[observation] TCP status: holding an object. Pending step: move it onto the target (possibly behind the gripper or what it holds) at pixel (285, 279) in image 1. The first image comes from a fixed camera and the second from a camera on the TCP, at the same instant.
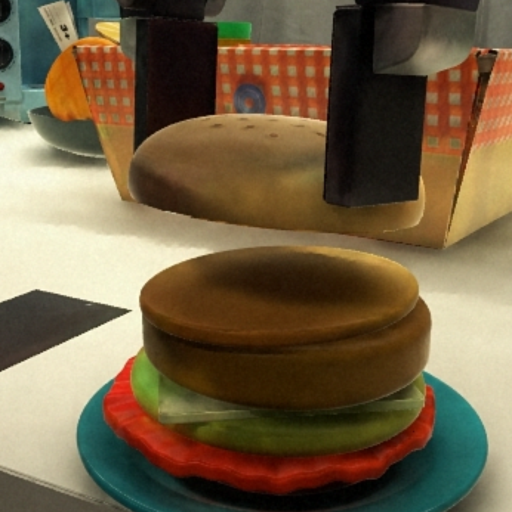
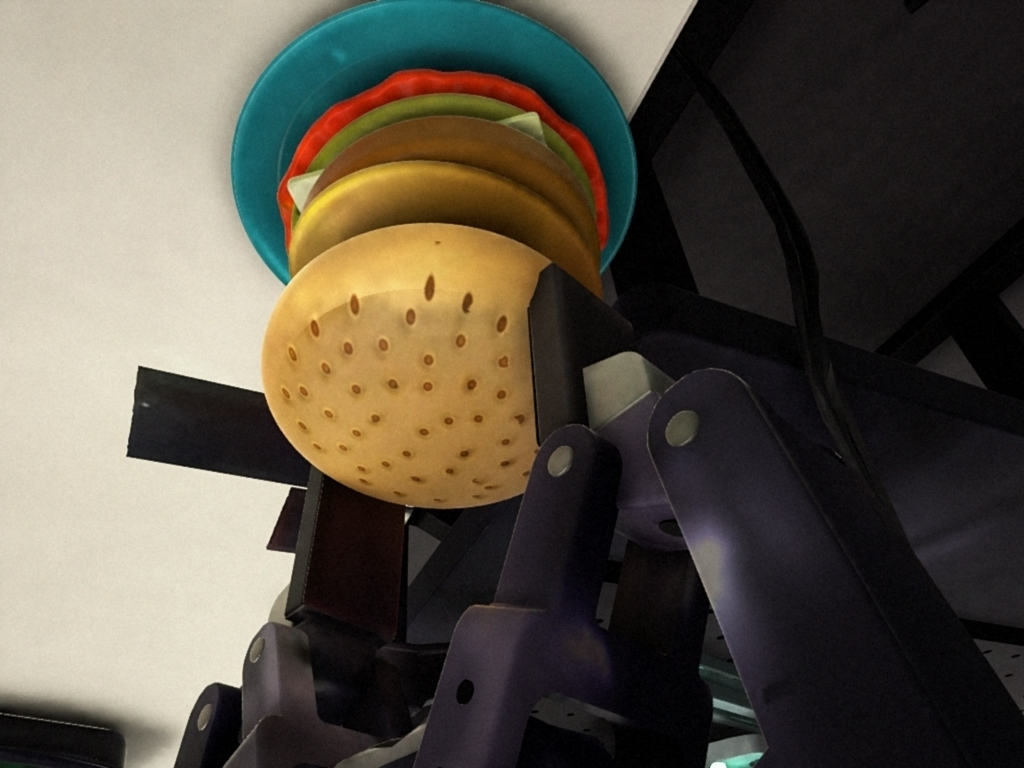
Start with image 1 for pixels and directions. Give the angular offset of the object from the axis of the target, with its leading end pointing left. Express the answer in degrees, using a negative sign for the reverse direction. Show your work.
Leading end at (273, 207)
20 mm back along its center line: (282, 123)
If it were straight, that would be at (275, 123)
The difference has a component of 6.9 px right
At about 4.32 px/mm, that's 6.9 / 4.32 = 1.6 mm
Its tail end leans asin(1.6 / 20) = 5° that way, so its leading end points left
Final answer: 5
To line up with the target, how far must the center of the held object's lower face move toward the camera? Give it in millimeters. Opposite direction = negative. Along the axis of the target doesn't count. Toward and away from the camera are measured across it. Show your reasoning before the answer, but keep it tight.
Image 1: leading end at (273, 207), target at (285, 279)
Image 2: leading end at (440, 362), target at (454, 297)
Let g be the gap along the axis, d the offset away from image 1's camera, and s the offset to the right in image 1
s ≈ -2.9 mm
In image 1 it looks 16.8 mm out along the axis: 0.96 g + 0.3 d = 16.8
In image 2 it looks -3.4 mm across the axis (right is positive): -1.0 d - 0.08 s = -3.4
Solving: g = 16.4 mm, d = 3.6 mm
Final answer: 3.6
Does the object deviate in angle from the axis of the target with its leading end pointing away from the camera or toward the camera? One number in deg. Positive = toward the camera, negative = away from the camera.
4
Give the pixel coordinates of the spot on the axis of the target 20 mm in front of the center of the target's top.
(286, 196)
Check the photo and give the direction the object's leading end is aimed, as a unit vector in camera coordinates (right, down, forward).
[-0.09, 0.99, 0.12]
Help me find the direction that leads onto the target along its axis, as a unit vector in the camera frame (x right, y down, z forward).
[-0.01, 0.98, 0.19]
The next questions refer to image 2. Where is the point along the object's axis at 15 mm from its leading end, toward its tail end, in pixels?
(434, 415)
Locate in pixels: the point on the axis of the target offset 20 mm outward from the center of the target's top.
(456, 363)
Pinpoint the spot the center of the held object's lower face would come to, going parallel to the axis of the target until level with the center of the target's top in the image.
(439, 308)
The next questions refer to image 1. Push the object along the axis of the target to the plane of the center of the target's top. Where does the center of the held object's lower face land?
(272, 274)
